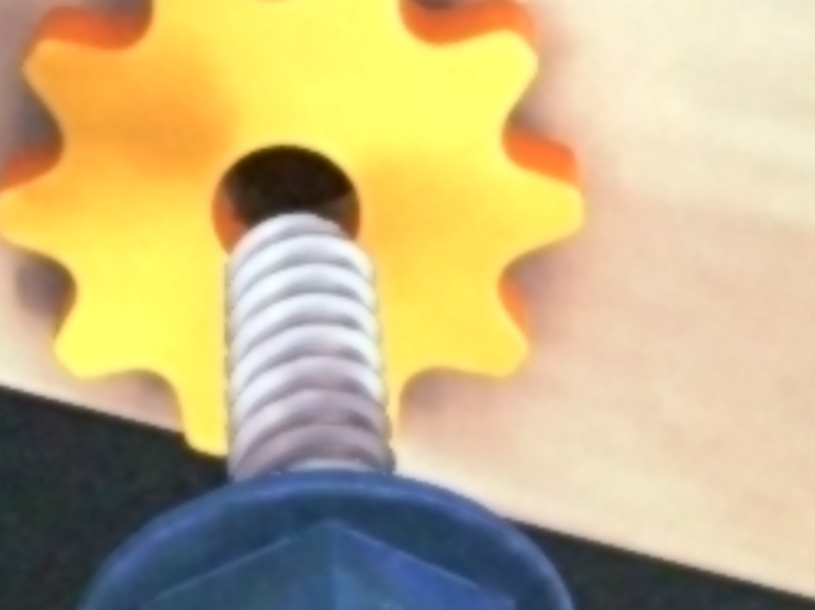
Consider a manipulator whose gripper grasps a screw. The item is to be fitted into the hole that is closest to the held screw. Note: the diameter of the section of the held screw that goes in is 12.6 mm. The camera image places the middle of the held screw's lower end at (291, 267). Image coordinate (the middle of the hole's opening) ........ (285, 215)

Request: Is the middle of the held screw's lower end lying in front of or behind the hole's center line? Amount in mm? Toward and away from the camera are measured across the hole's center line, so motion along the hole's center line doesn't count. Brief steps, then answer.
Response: Leading end at (291, 267), hole at (285, 215)
Gap along the axis ≈ 19.4 mm
Pushed straight in, it lands at (300, 172)
Its miss has a component of 44.1 px toward the viewer
Scale that way ≈ 10.2 px/mm
Offset = 44.1 / 10.2 = 4.3 mm
Answer: In front, 4.3 mm

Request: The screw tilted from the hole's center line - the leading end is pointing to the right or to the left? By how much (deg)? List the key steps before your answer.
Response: Leading end at (291, 267)
30 mm back along its center line: (304, 503)
If it were straight, that would be at (274, 453)
The difference has a component of 34.8 px to the right
At about 13.96 px/mm, that's 34.8 / 13.96 = 2.5 mm
Its back end leans asin(2.5 / 30) = 5° that way, so its leading end points to the left
Answer: Left, 5°

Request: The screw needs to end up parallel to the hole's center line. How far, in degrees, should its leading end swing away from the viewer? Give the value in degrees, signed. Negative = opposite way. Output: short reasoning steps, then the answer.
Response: If it were straight, the screw would be seen about 26° from end-on
It's seen about 35° from end-on
Its back end leans 35 - 26 = 9° away from the viewer, so its leading end points toward the viewer
Answer: 9
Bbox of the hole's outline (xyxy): [212, 145, 359, 281]
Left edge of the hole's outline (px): (211, 207)
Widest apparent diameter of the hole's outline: 148 px
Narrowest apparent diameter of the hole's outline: 135 px
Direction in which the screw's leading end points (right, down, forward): [-0.03, -0.65, 0.76]
